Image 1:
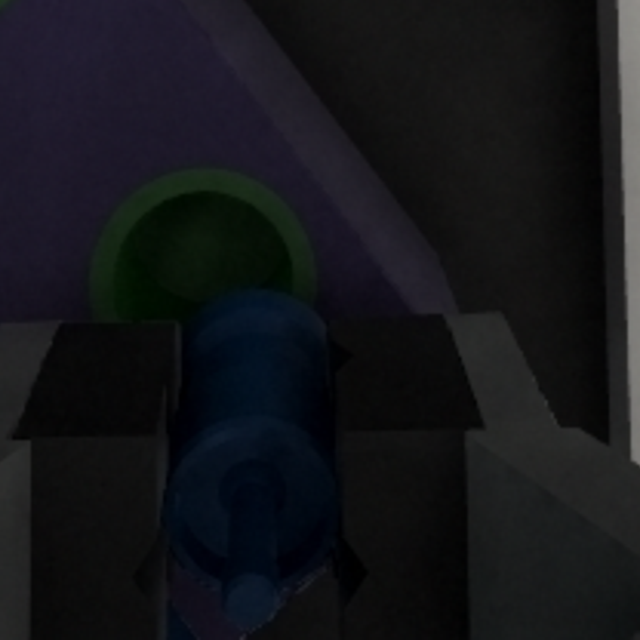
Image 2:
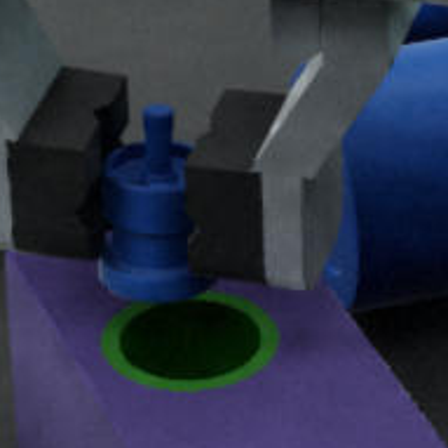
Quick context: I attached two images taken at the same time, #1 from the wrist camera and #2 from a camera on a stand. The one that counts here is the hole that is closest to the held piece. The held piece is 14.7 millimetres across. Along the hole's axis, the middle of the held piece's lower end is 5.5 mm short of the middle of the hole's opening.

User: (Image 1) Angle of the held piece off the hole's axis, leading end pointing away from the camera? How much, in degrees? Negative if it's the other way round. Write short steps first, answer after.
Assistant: If it were straight, the held piece would be seen about 30° from end-on
It's seen about 35° from end-on
Its tail end leans 35 - 30 = 5° away from the camera, so its leading end points towards the camera
Final answer: -5
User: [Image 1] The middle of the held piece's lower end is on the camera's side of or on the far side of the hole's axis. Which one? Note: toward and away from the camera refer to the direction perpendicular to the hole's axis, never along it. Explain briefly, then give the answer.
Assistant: Image 1: leading end at [255, 365], hole at [203, 283]
Image 2: leading end at [159, 276], hole at [190, 339]
Let g be the gap along the axis, d the offset away from image 1's camera, and s the offset to the right in image 1
s ≈ 5.4 mm
In image 1 it looks 5.7 mm out along the axis: 0.44 g + 0.9 d - 0.05 s = 5.7
In image 2 it looks 7.8 mm out along the axis: 0.83 g + 0.52 d + 0.22 s = 7.8
Solving: g = 5.5 mm, d = 3.9 mm
Final answer: far side
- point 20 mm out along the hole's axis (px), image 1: [183, 421]
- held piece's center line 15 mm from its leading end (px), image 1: [252, 508]
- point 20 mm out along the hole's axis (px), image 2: [184, 199]
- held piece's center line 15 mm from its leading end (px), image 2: [158, 164]
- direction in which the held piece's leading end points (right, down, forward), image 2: [0.00, 0.89, 0.46]
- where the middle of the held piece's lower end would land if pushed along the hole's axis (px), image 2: [161, 313]
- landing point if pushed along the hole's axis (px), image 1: [256, 331]
